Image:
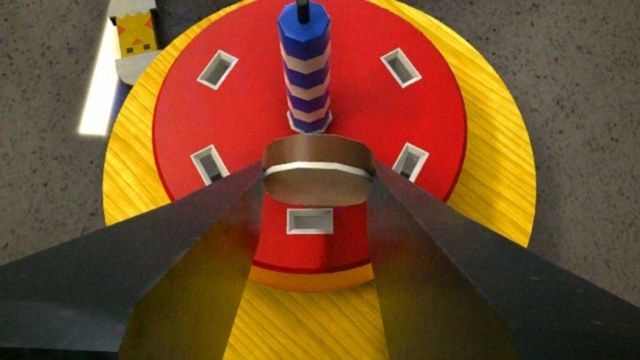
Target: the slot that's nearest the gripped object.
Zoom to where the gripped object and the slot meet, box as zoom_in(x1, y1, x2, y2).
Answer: zoom_in(290, 130, 390, 230)
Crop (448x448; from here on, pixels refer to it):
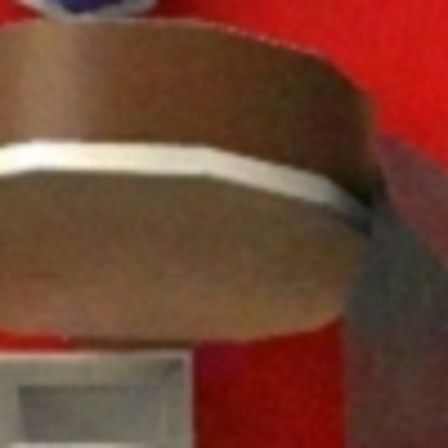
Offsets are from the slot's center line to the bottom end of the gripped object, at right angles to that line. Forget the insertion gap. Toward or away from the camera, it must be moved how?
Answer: Toward the camera
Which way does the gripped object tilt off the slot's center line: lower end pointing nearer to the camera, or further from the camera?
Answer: Further
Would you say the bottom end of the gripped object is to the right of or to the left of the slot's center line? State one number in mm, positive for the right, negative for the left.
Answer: 3.2
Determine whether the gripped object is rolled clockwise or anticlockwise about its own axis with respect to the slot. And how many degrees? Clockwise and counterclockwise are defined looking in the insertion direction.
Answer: Clockwise, 3°
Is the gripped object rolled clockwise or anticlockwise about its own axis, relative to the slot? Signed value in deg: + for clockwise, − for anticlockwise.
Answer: 3
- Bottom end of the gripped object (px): (134, 338)
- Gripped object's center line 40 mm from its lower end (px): (125, 153)
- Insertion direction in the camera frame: [0.00, 0.36, 0.93]
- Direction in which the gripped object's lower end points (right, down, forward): [0.01, 0.29, 0.96]
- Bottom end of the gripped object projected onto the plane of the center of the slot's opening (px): (134, 345)
